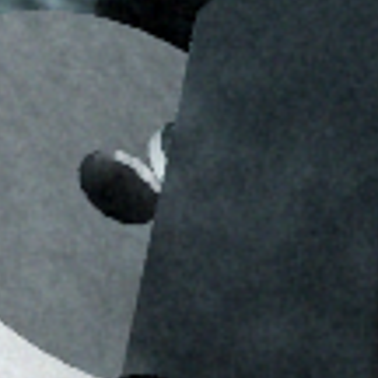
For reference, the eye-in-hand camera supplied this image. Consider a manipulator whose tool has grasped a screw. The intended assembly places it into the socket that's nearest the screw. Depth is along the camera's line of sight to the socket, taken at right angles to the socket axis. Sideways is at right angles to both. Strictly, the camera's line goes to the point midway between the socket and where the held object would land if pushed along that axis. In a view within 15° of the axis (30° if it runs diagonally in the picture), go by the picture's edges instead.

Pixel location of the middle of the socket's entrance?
[121, 186]
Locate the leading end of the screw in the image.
[169, 173]
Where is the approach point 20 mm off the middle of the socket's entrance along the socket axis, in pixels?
[223, 25]
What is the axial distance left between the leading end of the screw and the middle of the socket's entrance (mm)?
8 mm
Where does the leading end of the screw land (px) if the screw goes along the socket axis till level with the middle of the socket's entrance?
[130, 233]
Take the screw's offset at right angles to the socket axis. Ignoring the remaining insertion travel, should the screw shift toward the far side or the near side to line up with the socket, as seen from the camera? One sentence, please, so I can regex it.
It should shift toward the far side.
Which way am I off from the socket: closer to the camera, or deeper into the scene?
Closer to the camera.
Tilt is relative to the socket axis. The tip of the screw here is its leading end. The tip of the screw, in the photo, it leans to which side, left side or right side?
left
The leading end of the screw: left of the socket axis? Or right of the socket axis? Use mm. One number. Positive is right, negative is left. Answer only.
+3
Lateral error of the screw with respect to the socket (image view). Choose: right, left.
Right
